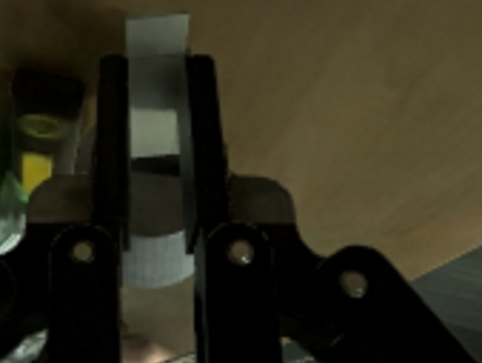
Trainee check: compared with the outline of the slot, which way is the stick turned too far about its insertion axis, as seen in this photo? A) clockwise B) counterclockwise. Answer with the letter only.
B

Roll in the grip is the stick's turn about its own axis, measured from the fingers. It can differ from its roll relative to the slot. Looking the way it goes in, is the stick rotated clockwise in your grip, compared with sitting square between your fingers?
No

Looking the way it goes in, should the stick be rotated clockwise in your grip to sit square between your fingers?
Yes

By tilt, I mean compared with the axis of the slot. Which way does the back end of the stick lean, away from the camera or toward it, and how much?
Toward the camera, 2 degrees.

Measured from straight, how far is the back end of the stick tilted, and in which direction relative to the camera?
2°, toward the camera

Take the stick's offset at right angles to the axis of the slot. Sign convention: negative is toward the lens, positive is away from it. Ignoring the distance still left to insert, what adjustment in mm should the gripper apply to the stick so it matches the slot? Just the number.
-1.9

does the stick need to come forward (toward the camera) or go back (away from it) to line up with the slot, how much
forward, 1.9 mm

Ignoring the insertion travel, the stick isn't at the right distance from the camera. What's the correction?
Bring it closer to the camera.
